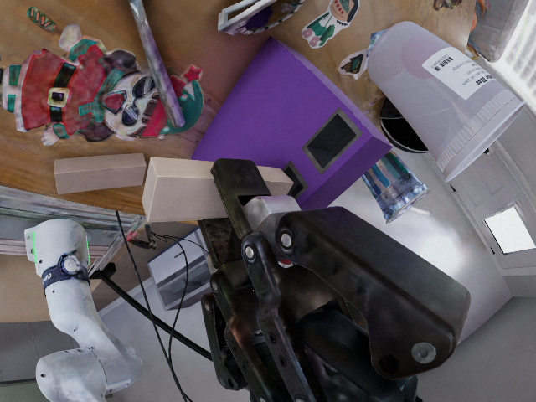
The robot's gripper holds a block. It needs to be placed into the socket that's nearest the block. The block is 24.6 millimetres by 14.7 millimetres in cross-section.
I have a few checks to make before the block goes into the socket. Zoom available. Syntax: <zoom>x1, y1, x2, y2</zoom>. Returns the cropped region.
<zoom>130, 90, 370, 330</zoom>
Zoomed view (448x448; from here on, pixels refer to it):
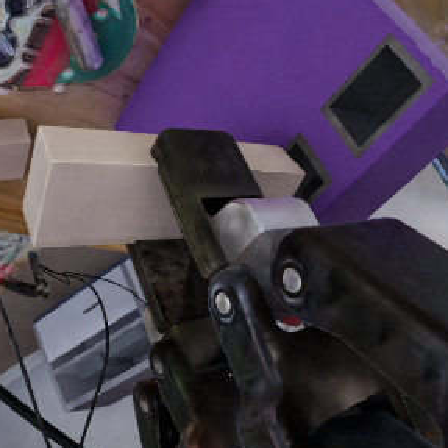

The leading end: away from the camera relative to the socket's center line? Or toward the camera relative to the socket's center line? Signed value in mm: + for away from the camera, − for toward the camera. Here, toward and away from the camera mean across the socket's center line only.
-1.8

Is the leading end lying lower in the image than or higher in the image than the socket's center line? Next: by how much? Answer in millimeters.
Lower, 0.8 mm

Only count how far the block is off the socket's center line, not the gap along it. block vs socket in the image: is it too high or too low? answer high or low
low

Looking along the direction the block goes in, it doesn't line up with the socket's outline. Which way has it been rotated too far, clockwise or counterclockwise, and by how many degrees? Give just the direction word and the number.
counterclockwise 13.8

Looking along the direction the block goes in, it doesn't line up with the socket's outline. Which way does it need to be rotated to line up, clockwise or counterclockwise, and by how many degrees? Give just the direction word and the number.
clockwise 13.8

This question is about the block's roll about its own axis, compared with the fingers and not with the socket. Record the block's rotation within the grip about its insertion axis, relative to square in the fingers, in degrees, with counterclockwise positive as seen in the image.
+15.3°

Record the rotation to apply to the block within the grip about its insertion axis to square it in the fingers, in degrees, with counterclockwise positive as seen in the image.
-15.3°

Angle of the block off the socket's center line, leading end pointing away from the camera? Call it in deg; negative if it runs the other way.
-6.2

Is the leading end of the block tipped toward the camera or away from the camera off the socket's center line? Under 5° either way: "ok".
Toward

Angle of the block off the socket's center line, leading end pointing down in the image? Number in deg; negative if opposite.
1.9

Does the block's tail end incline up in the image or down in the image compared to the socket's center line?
Up

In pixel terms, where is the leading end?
(275, 191)

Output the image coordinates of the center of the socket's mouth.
(284, 188)

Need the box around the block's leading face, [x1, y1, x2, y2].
[248, 145, 306, 235]

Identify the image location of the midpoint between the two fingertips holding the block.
(167, 173)

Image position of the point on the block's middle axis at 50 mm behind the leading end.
(130, 188)

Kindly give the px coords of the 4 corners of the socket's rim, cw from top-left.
(296, 141), (324, 182), (273, 232), (250, 193)

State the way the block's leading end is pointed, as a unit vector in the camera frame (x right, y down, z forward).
[0.76, -0.01, 0.66]

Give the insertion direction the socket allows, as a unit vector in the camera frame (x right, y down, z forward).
[0.68, -0.04, 0.73]

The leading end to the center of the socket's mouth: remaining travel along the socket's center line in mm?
6.9 mm

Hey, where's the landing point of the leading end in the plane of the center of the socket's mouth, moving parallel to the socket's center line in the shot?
(289, 190)

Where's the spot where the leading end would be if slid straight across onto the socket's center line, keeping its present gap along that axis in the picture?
(271, 188)
